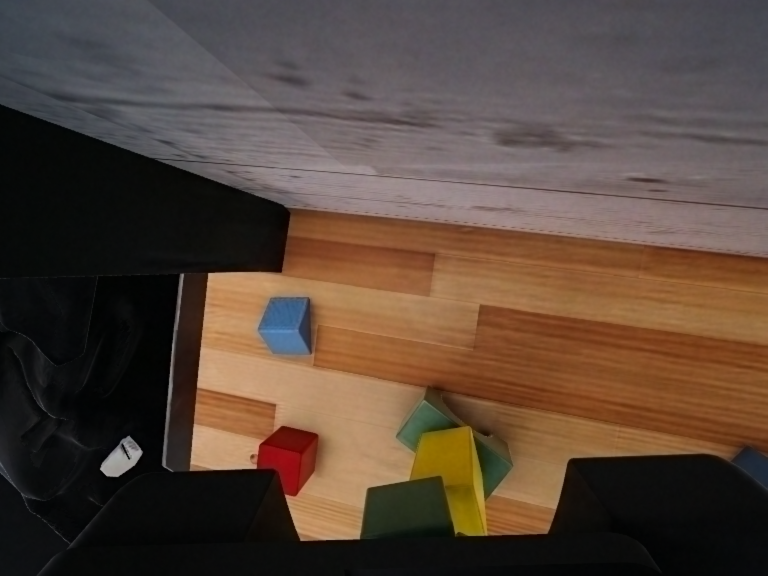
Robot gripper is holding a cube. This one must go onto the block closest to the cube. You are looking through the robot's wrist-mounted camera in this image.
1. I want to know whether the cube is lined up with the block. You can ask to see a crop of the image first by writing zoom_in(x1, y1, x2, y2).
zoom_in(320, 356, 540, 576)
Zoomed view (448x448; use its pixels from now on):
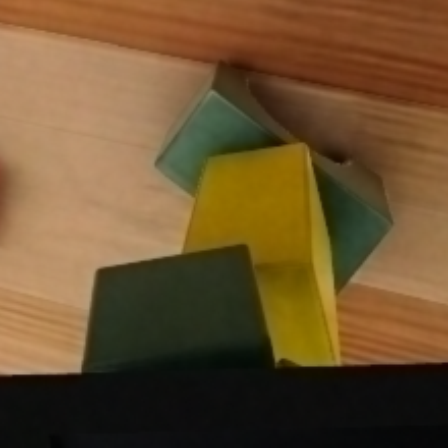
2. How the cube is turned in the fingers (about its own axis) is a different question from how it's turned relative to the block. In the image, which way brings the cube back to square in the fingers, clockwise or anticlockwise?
clockwise
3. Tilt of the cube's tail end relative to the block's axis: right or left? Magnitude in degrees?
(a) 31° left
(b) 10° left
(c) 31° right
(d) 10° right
d
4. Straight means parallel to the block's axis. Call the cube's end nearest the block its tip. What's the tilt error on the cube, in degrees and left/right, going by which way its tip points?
10° left
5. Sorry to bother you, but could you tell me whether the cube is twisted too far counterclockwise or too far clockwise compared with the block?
Clockwise
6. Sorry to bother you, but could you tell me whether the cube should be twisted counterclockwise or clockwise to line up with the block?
Counterclockwise
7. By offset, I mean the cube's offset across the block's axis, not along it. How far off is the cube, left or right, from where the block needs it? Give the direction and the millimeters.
13.8 mm left
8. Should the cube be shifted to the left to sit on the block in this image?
No
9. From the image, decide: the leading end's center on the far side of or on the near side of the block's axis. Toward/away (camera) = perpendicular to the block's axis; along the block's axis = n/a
Near side
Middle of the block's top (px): [256, 338]
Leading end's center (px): [185, 328]
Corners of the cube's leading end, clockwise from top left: [93, 266], [248, 239], [276, 391], [122, 417]
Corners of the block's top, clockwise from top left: [172, 277], [311, 260], [344, 401], [204, 412]
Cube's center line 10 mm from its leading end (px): [187, 364]
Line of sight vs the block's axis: 34°
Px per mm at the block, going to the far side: 4.7
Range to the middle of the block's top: 18.7 cm
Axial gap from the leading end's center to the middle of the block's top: 14.4 mm
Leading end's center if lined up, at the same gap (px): [253, 387]
